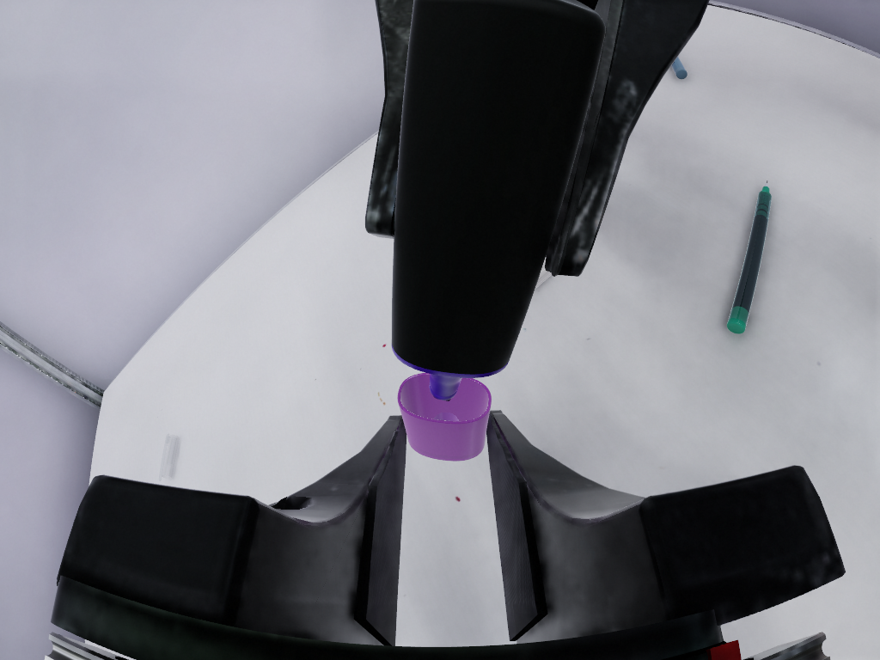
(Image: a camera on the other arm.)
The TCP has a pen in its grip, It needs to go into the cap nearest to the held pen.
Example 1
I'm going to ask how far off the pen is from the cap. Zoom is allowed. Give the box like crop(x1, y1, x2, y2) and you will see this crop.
crop(350, 340, 520, 510)
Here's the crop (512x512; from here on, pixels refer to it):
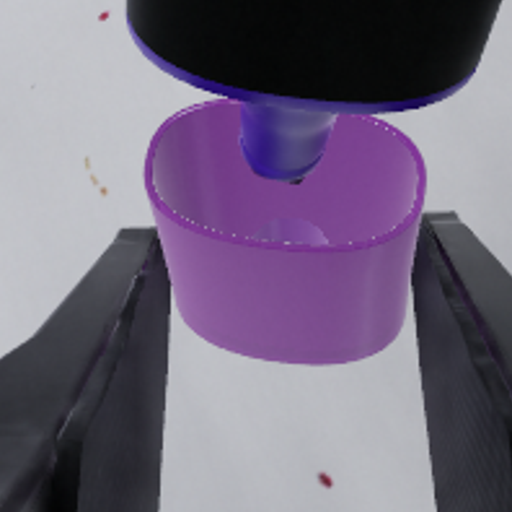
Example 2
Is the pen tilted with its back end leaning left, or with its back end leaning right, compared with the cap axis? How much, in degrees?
7 degrees right
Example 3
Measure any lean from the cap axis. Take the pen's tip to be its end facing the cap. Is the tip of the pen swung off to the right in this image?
No.
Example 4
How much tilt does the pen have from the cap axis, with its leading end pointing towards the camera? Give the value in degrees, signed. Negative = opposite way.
-1
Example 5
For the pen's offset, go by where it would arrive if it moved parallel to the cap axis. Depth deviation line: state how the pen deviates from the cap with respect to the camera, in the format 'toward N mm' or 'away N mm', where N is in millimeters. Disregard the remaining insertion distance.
toward 1.8 mm
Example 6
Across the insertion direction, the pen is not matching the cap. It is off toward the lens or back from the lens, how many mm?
Toward the lens, 1.8 mm.
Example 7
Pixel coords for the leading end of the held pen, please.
x=276, y=177
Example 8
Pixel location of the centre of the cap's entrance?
x=284, y=171
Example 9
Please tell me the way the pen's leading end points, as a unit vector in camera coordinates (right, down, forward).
[-0.09, 0.60, 0.79]
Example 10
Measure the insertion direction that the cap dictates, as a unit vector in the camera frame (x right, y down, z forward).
[0.03, 0.61, 0.79]
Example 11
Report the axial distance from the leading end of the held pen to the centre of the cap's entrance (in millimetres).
2.1
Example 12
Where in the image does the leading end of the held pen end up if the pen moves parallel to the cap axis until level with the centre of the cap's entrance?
x=277, y=188
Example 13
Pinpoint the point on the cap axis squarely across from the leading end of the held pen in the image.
x=283, y=160
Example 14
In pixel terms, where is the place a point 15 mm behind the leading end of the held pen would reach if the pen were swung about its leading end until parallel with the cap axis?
x=271, y=89
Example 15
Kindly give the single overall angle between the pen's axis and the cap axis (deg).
7
